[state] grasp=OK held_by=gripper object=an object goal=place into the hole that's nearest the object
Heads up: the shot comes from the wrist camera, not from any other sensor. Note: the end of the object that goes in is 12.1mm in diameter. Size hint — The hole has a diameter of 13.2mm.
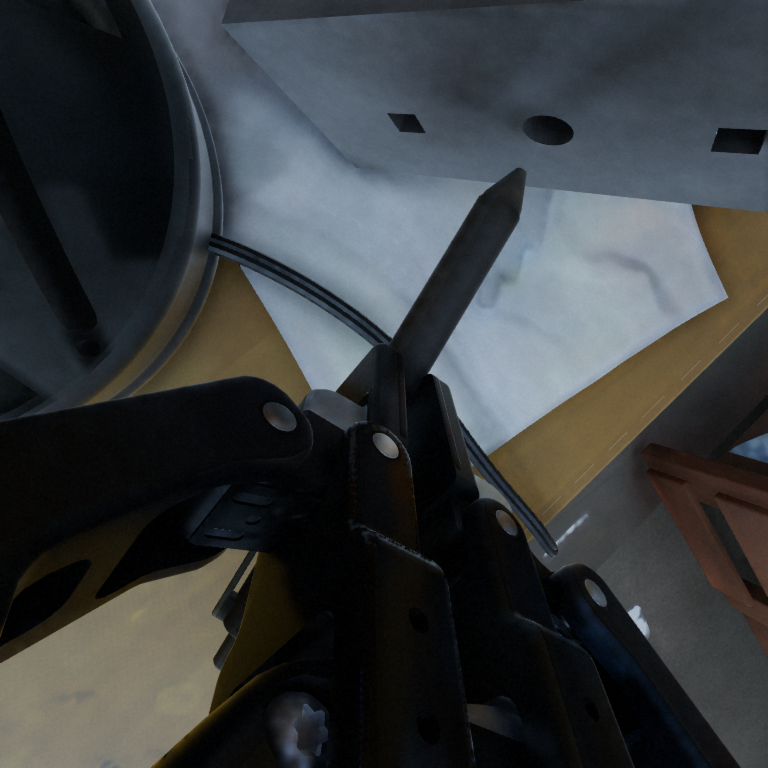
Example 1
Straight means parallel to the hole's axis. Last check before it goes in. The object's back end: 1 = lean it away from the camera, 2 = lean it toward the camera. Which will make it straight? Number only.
1
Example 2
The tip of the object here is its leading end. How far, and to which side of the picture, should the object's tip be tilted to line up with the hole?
11.9° to the left
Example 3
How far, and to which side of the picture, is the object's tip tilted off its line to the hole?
11.9° to the right
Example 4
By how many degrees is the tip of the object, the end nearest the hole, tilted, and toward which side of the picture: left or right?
11.9° to the right
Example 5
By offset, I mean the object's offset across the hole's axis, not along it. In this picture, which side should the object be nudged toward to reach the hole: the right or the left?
It should be nudged toward the right.
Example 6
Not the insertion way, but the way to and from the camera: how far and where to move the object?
1.6 mm farther from the camera
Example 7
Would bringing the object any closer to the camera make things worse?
Yes
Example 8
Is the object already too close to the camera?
Yes
